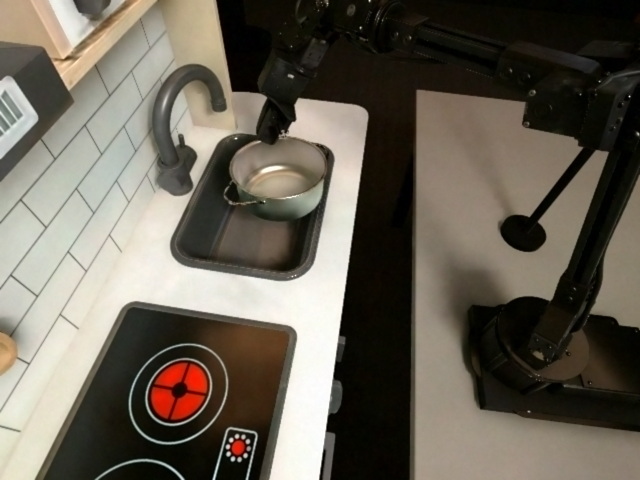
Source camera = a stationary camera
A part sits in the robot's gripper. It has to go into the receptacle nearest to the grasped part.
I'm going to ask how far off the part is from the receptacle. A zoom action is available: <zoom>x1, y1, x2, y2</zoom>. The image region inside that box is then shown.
<zoom>70, 0, 440, 370</zoom>
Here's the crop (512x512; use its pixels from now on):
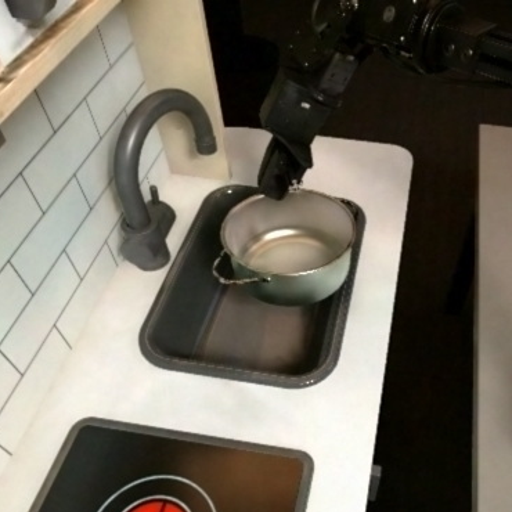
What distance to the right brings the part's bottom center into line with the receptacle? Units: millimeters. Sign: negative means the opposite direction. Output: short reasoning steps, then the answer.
Bottom at [292, 270], receptacle at [263, 269]
Gap along the axis ≈ 3.5 mm
Pushed straight in, it lands at [293, 272]
Its miss has a component of 29.5 px to the right
Scale that way ≈ 1.04 px/mm
Offset = 29.5 / 1.04 = 28.4 mm
Final answer: -28.4
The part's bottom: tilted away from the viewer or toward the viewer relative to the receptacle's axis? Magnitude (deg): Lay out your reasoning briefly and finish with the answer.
If it were straight, the part would be seen about 43° from end-on
It's seen about 47° from end-on
Its rear end leans 47 - 43 = 4° away from the viewer, so its bottom points toward the viewer
Final answer: 4° toward
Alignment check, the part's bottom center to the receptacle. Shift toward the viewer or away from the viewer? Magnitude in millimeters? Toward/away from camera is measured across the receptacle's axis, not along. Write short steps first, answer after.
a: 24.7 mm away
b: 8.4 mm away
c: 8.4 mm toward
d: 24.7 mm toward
Bottom at [292, 270], receptacle at [263, 269]
Gap along the axis ≈ 3.5 mm
Pushed straight in, it lands at [293, 272]
Its miss has a component of 6.4 px toward the viewer
Scale that way ≈ 0.76 px/mm
Offset = 6.4 / 0.76 = 8.4 mm
Final answer: b
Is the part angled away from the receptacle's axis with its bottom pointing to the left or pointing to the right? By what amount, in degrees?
0°
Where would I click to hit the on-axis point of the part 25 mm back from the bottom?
[291, 250]
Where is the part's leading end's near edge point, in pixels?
[297, 306]
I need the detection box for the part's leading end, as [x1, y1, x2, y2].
[243, 238, 341, 306]
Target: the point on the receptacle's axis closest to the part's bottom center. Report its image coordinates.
[262, 266]
